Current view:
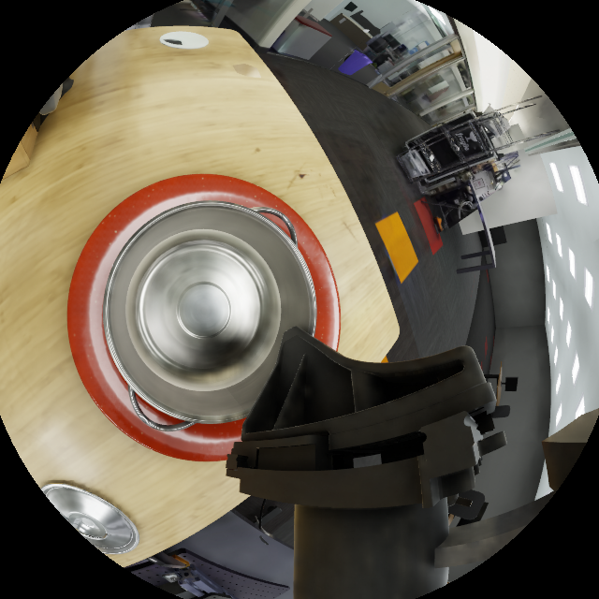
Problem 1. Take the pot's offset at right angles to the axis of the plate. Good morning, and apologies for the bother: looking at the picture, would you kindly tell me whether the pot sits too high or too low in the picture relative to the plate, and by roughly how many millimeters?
Too high, by 5 mm
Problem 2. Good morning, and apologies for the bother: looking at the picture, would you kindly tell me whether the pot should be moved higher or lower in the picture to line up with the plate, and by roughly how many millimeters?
Lower, by 5 mm
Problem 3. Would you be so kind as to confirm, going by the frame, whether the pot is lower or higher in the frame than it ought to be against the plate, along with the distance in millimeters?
Higher, 5 mm
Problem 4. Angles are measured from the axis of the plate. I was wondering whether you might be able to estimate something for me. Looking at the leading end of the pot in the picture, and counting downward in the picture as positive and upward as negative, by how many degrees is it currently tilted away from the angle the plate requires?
-5°
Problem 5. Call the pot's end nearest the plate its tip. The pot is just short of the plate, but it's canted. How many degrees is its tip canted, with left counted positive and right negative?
-2°
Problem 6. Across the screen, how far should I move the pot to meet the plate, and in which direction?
19 mm to the right
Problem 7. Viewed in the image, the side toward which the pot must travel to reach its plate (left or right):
Right
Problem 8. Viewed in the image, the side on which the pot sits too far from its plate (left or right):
Left
